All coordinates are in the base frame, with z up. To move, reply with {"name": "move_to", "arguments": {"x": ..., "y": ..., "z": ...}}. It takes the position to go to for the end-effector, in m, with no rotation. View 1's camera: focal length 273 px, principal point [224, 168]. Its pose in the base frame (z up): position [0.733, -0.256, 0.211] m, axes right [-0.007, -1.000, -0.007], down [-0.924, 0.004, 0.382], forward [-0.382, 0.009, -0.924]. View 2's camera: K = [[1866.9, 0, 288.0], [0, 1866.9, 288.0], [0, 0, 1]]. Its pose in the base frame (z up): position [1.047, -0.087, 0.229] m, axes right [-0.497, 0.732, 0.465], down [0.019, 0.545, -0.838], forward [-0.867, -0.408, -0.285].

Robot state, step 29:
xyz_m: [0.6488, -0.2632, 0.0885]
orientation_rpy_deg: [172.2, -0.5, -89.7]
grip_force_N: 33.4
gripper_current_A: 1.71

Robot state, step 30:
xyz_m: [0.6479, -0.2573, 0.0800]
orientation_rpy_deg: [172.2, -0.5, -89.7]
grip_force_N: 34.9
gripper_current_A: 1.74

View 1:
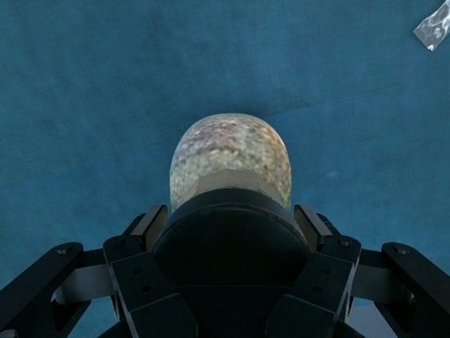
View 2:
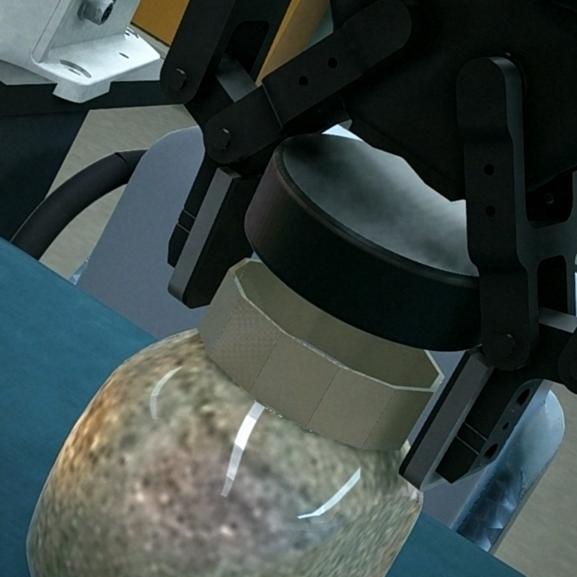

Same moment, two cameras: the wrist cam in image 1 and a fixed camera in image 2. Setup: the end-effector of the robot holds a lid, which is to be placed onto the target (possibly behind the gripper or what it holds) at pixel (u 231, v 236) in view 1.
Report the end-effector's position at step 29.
[0.6488, -0.2632, 0.0885]

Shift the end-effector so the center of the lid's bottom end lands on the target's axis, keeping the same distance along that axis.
{"name": "move_to", "arguments": {"x": 0.6482, "y": -0.2578, "z": 0.0800}}
